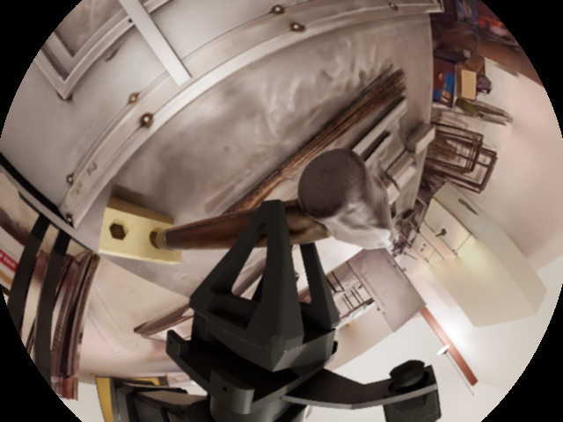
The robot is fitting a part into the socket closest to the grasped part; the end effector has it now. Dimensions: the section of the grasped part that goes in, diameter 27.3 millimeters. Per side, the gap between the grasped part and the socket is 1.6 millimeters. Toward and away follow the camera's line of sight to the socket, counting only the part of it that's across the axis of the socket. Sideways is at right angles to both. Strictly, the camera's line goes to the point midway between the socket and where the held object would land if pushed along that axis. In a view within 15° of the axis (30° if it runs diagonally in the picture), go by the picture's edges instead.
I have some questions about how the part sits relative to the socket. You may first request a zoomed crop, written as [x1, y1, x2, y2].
[120, 190, 220, 290]
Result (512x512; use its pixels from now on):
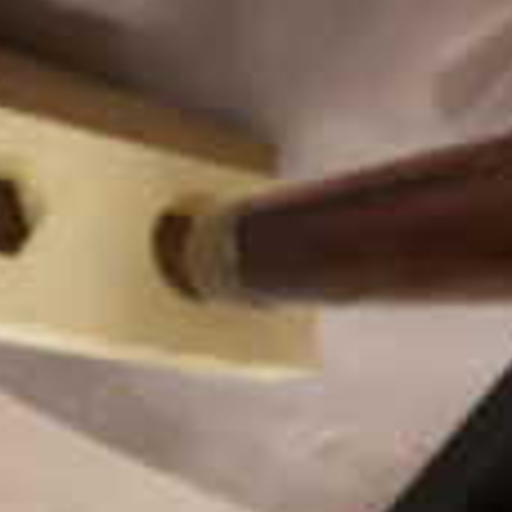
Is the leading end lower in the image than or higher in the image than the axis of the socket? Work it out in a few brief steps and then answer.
Leading end at (227, 257), socket at (201, 246)
Gap along the axis ≈ 18.6 mm
Pushed straight in, it lands at (205, 268)
Its miss has a component of 21.4 px down in the image
Scale that way ≈ 3.63 px/mm
Offset = 21.4 / 3.63 = 5.9 mm
So: Lower
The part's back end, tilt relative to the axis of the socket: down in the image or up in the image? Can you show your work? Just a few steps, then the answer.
Leading end at (227, 257)
50 mm back along its center line: (311, 246)
If it were straight, that would be at (305, 218)
The difference has a component of 27.5 px down in the image
At about 4.5 px/mm, that's 27.5 / 4.5 = 6.1 mm
Its back end leans asin(6.1 / 50) = 7° that way, so its leading end points up in the image
So: Down
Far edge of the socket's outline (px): (243, 224)
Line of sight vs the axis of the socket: 22 degrees
